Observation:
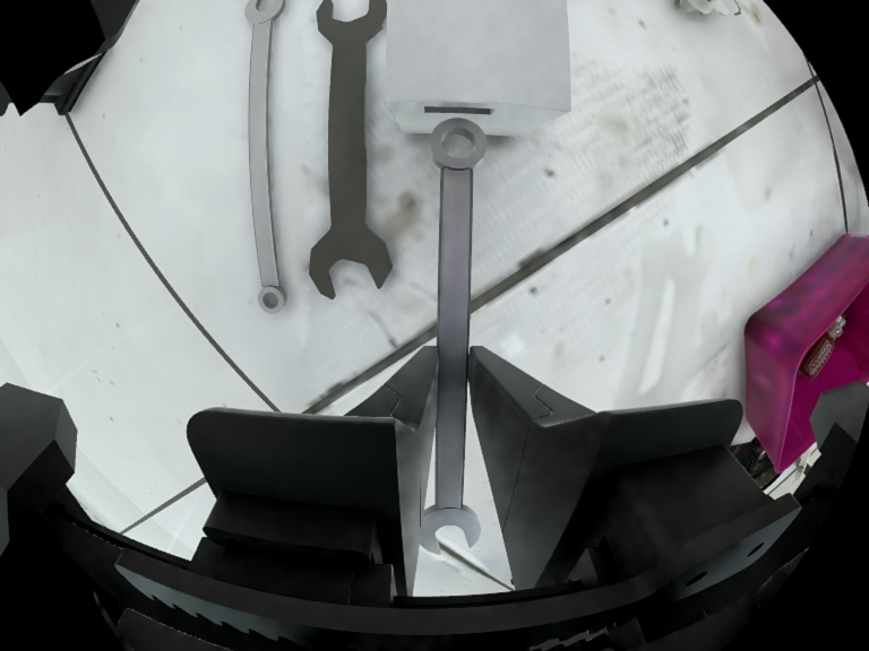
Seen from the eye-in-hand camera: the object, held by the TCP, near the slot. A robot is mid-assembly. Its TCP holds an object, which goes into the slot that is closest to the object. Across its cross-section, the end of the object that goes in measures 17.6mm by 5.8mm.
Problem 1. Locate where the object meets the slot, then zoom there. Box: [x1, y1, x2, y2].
[340, 80, 590, 330]
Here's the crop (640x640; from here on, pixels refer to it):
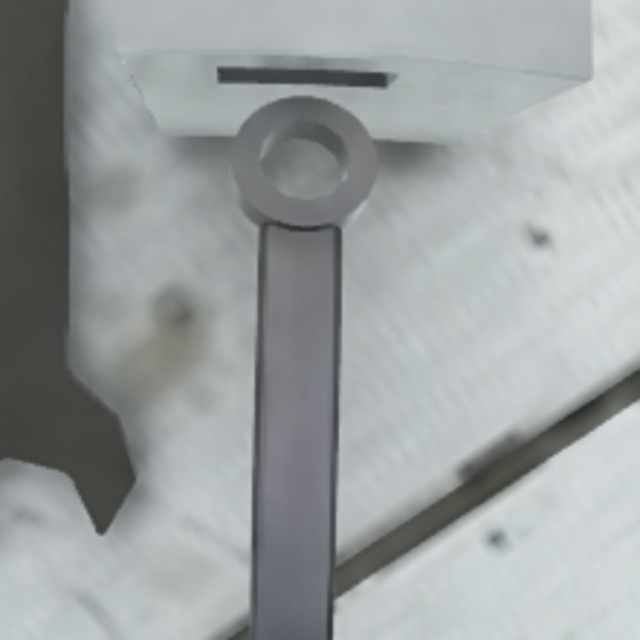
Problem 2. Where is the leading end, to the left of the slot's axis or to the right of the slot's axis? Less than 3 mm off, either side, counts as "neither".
neither
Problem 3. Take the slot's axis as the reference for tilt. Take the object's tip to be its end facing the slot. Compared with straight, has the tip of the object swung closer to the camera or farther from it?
farther
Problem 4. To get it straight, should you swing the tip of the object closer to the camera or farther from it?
closer
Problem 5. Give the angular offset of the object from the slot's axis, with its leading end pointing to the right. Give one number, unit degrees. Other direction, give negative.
-1
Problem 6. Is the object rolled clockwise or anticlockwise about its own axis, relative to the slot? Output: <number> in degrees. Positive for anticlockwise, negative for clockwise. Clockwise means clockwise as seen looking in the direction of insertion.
-1
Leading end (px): [303, 106]
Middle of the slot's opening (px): [306, 77]
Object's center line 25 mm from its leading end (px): [303, 291]
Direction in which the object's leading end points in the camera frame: [0.01, -0.99, -0.12]
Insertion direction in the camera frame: [0.00, -0.92, -0.39]
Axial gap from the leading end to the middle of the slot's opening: 4 mm
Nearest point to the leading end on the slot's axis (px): [306, 106]
